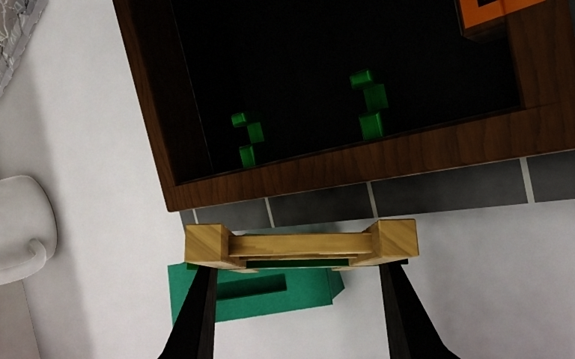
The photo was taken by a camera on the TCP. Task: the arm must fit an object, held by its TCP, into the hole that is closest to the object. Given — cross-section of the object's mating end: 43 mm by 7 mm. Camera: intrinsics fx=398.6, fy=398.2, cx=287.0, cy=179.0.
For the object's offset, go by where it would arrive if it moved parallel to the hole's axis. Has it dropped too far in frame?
No
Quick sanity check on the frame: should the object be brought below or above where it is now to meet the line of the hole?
Below
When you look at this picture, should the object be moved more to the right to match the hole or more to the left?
left
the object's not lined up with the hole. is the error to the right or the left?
to the right
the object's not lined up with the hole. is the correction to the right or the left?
to the left
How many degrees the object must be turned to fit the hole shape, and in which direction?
7.1° counterclockwise
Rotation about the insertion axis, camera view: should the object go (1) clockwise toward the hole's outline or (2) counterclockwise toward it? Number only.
2
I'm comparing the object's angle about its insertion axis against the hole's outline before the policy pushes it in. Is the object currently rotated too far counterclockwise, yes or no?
No.
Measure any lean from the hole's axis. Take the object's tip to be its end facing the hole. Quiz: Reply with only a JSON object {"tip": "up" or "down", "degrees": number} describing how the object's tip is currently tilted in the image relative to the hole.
{"tip": "down", "degrees": 2.7}
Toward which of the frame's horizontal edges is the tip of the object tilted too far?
Toward the bottom edge
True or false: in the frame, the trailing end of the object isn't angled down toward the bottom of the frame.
True
